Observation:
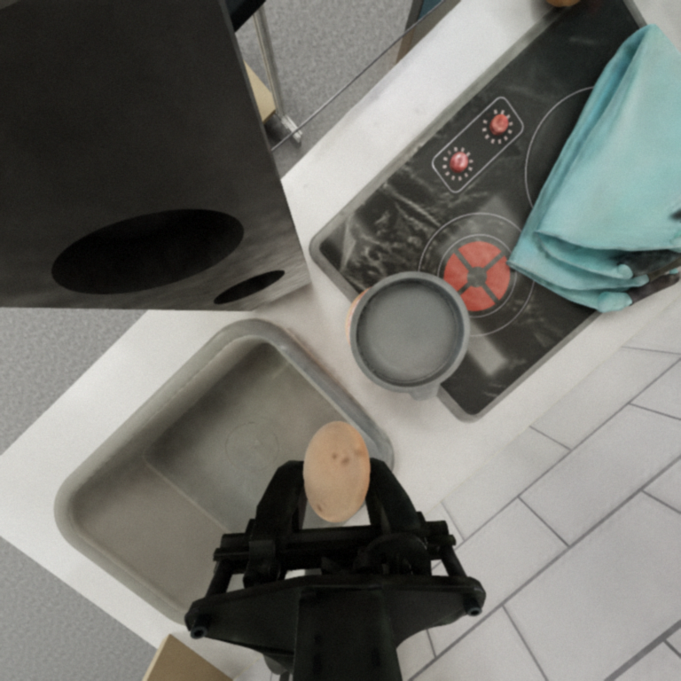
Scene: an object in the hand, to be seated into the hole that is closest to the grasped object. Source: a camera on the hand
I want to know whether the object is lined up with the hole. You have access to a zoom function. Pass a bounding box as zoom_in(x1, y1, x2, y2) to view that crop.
zoom_in(80, 180, 460, 560)
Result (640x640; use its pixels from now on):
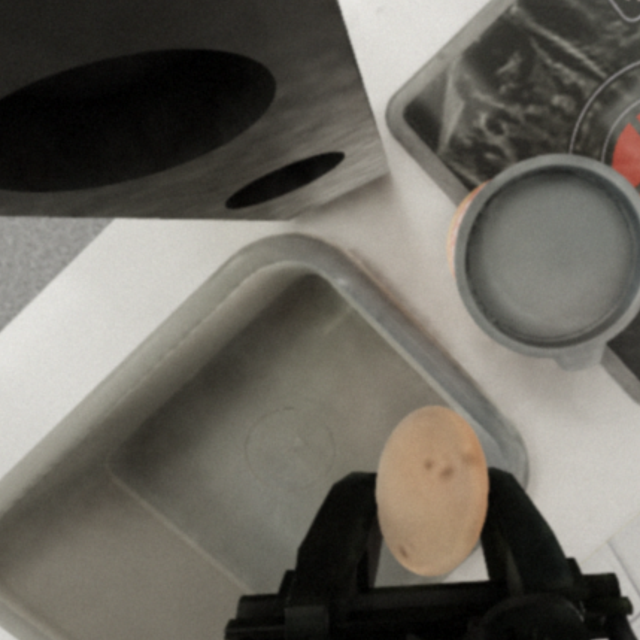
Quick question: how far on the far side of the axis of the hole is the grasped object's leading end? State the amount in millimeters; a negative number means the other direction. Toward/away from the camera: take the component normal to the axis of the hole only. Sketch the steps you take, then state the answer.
Leading end at x=435, y=410, hole at x=287, y=181
Gap along the axis ≈ 81.0 mm
Pushed straight in, it lands at x=314, y=177
Its miss has a component of 7.6 px further from the camera
Scale that way ≈ 0.74 px/mm
Offset = 7.6 / 0.74 = 10.3 mm
Answer: 10.3
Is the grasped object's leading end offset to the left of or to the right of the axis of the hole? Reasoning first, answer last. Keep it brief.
Leading end at x=435, y=410, hole at x=287, y=181
Gap along the axis ≈ 81.0 mm
Pushed straight in, it lands at x=314, y=177
Its miss has a component of 25.4 px to the right
Scale that way ≈ 3.66 px/mm
Offset = 25.4 / 3.66 = 6.9 mm
Answer: right
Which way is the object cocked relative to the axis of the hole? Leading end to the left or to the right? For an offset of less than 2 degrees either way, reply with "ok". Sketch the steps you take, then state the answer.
Leading end at x=435, y=410
50 mm back along its center line: x=430, y=548
If it were straight, that would be at x=500, y=535
The difference has a component of 69.7 px to the left
At about 3.07 px/mm, that's 69.7 / 3.07 = 22.7 mm
Its back end leans asin(22.7 / 50) = 27° that way, so its leading end points to the right
Answer: right
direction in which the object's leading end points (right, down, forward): [0.04, -0.99, -0.15]
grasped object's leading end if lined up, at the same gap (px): x=422, y=435
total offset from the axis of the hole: 12.4 mm
